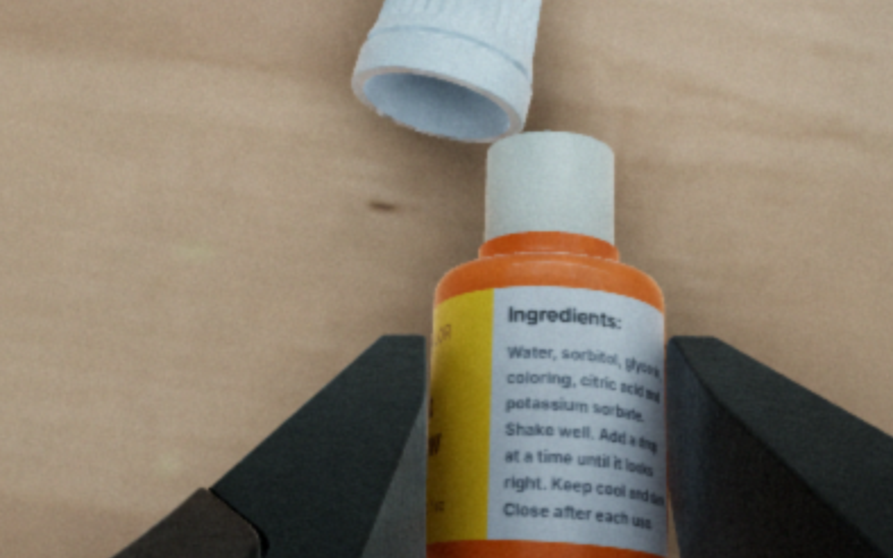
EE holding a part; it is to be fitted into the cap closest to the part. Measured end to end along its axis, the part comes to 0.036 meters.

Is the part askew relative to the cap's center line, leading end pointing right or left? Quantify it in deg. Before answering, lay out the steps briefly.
Leading end at [549, 155]
30 mm back along its center line: [545, 511]
If it were straight, that would be at [464, 499]
The difference has a component of 79.3 px right
At about 12.82 px/mm, that's 79.3 / 12.82 = 6.2 mm
Its rear end leans asin(6.2 / 30) = 12° that way, so its leading end points left
=> 12° left

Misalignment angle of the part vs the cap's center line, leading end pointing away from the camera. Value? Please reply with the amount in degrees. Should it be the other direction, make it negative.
3

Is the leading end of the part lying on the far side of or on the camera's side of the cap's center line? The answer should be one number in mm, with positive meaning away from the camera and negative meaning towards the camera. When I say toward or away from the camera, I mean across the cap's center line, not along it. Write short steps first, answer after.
Leading end at [549, 155], cap at [436, 106]
Gap along the axis ≈ 5.8 mm
Pushed straight in, it lands at [564, 94]
Its miss has a component of 43.5 px towards the camera
Scale that way ≈ 4.02 px/mm
Offset = 43.5 / 4.02 = 10.8 mm
=> -10.8

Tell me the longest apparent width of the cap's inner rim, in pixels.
151

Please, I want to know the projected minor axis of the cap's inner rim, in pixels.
53

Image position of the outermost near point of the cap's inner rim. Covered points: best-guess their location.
[440, 78]

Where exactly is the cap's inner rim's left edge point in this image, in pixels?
[363, 88]

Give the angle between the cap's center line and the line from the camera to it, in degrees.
69

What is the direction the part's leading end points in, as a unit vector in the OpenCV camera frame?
[0.07, -0.93, 0.36]

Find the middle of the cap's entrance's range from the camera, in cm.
13.0 cm

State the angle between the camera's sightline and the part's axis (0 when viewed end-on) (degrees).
68

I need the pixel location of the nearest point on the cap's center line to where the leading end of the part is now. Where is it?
[420, 162]
